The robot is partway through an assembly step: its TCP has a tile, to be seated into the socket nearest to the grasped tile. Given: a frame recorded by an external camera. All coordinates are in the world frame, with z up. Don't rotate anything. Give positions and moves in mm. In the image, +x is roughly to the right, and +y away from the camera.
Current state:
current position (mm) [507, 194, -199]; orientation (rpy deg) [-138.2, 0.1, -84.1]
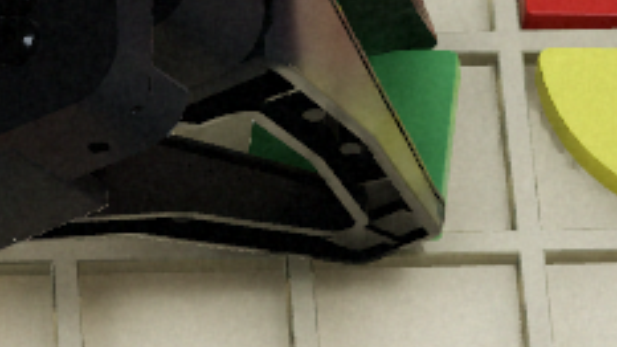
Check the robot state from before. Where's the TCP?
[507, 194, -199]

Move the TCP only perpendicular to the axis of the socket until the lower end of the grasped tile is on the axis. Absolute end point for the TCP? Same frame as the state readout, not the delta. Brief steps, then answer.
Now at [507, 194, -199]
Move by [7, 5, 0]
x: 507 + 7 = 514
y: 194 + 5 = 199
z: -199 + 0 = -199
Answer: [514, 199, -199]

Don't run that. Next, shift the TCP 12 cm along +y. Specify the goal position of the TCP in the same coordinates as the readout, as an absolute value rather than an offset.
[507, 314, -199]

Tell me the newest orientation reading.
[-138.2, 0.1, -84.1]
